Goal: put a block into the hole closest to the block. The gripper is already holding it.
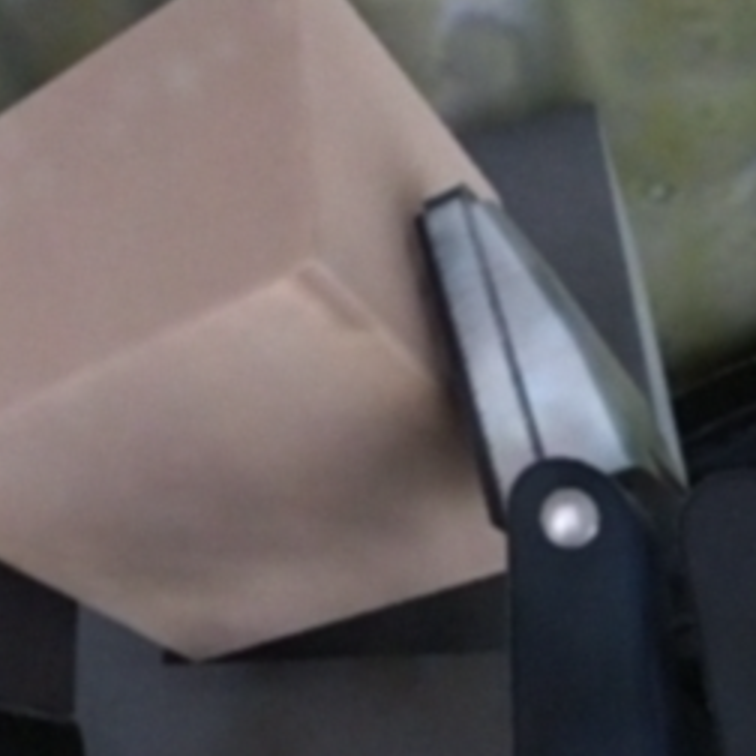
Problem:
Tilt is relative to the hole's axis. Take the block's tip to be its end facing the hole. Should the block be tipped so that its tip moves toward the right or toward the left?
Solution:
Its tip should move toward the left.

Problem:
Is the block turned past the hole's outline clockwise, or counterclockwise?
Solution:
counterclockwise

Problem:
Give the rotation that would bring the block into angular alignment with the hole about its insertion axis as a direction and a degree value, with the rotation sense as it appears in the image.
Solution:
clockwise 6 deg

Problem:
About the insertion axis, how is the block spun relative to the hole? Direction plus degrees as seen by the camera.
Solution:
CCW 6°

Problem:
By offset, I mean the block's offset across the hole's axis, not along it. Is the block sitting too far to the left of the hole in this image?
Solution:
No

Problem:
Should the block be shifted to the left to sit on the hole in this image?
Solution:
Yes

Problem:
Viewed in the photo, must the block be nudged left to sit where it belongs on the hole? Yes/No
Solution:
Yes

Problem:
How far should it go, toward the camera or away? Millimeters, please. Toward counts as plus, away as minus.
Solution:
-2 mm

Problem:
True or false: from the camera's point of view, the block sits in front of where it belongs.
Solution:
True

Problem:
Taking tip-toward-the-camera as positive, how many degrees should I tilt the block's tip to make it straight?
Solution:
4 degrees

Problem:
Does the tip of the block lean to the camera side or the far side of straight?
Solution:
It leans to the far side, by 4°.

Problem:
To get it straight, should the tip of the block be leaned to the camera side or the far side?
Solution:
Lean it 4° to the camera side.
